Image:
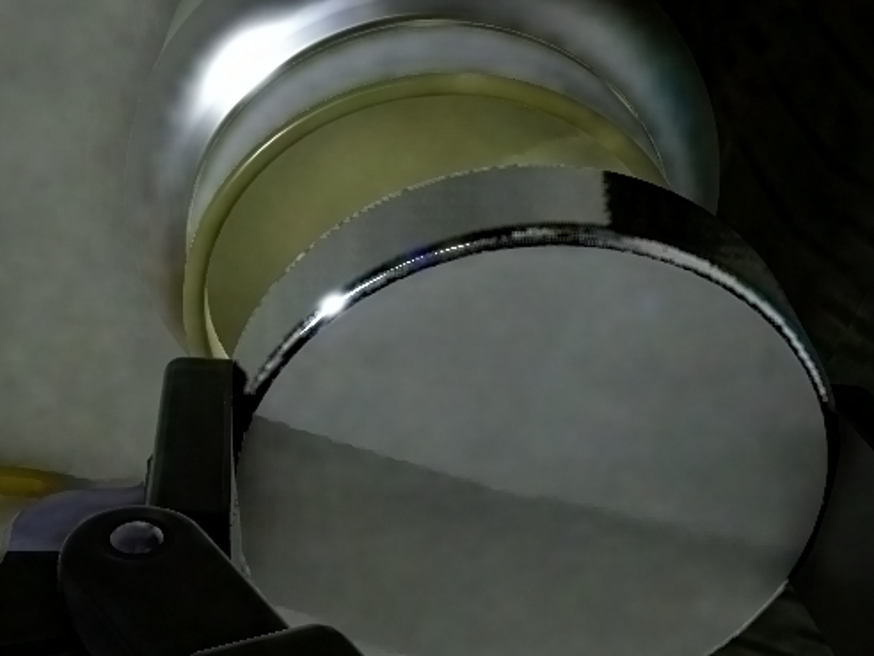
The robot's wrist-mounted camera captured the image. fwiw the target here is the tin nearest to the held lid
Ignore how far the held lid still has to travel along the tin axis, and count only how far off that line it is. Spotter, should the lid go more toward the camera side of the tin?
Yes
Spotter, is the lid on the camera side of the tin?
No
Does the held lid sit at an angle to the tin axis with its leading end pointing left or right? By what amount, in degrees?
0°
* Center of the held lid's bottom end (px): (512, 421)
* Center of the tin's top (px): (438, 313)
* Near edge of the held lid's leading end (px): (468, 168)
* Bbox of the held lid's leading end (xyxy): [223, 162, 803, 633]
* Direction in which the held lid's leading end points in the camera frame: [-0.02, -0.53, 0.85]
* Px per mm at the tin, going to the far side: 7.1
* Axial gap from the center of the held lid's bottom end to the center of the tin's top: 18.1 mm
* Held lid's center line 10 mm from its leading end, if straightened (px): (524, 479)
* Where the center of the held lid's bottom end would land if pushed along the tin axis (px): (493, 331)
